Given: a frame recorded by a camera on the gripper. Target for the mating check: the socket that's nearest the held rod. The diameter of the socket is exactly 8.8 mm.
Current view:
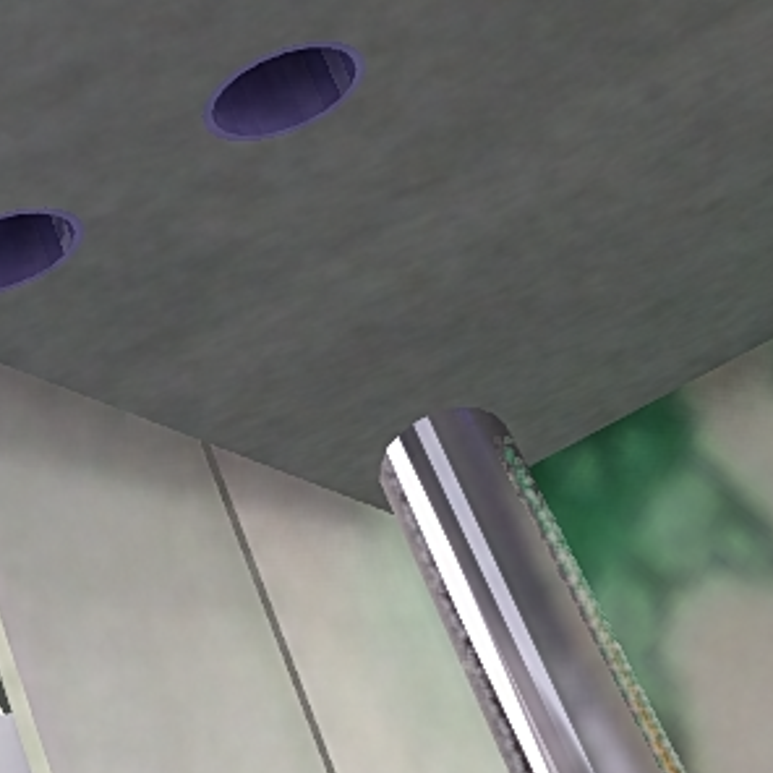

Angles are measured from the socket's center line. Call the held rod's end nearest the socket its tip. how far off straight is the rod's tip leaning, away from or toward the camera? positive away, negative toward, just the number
+25°
